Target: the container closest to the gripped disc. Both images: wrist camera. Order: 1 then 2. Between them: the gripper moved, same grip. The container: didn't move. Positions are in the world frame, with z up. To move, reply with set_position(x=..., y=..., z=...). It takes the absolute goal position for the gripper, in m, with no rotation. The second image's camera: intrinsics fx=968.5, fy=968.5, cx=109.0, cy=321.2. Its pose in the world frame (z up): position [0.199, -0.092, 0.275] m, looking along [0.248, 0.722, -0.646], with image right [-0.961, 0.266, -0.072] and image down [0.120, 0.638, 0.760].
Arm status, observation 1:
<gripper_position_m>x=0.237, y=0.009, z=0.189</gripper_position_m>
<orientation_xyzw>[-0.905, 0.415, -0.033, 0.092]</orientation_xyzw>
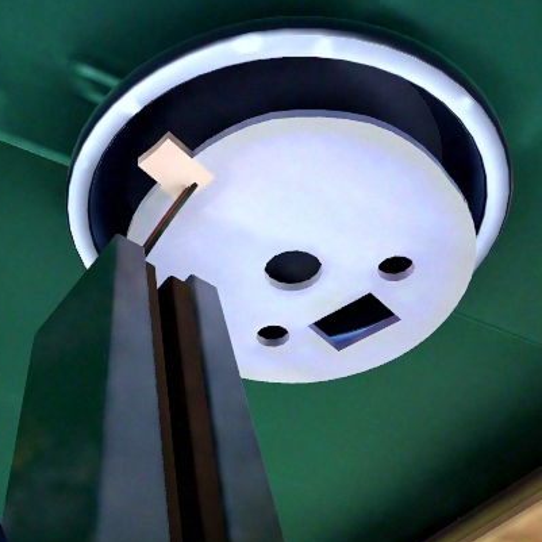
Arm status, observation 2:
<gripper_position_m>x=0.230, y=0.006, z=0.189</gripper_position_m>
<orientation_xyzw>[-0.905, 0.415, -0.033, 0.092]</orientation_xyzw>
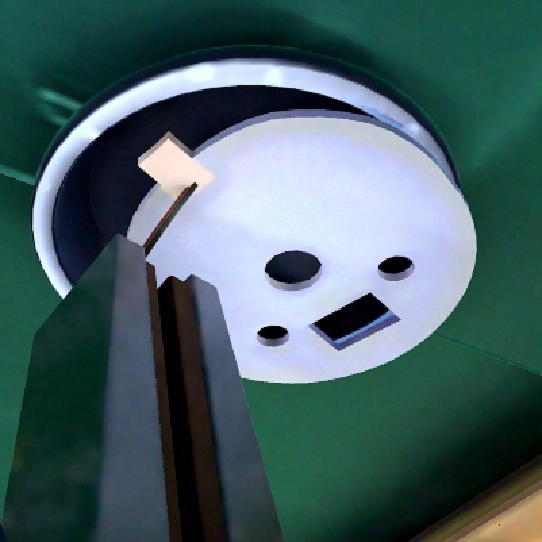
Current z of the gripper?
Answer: 0.189

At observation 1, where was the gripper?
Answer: x=0.237, y=0.009, z=0.189

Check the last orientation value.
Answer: [-0.905, 0.415, -0.033, 0.092]
